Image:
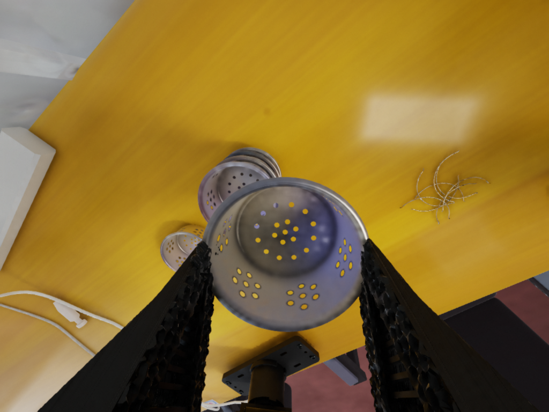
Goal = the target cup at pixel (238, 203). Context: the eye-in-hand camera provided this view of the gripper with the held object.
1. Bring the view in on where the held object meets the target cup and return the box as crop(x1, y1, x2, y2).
crop(130, 60, 460, 390)
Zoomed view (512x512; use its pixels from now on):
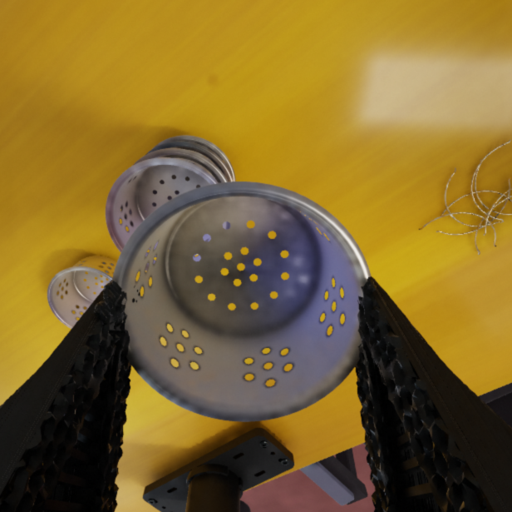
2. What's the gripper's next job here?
Tilt the held object's tail end 2° right and 8° farther from the camera, pivoting on its leading end. Move the held object 37 mm left and 23 mm farther from the camera. Then push it straight in.
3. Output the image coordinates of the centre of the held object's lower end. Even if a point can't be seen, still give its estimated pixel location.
(240, 266)
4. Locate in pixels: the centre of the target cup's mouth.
(168, 221)
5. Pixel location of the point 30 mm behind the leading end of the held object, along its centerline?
(240, 304)
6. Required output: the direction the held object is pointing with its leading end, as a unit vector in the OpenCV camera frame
[0.05, -0.26, 0.96]
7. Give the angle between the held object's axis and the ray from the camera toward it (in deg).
22°
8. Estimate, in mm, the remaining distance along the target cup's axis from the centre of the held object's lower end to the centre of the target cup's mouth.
69 mm
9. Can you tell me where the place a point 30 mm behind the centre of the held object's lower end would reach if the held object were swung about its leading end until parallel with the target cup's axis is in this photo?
(240, 316)
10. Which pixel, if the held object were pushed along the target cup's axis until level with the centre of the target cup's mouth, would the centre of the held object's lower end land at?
(242, 204)
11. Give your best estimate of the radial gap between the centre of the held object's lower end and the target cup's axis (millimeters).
44 mm
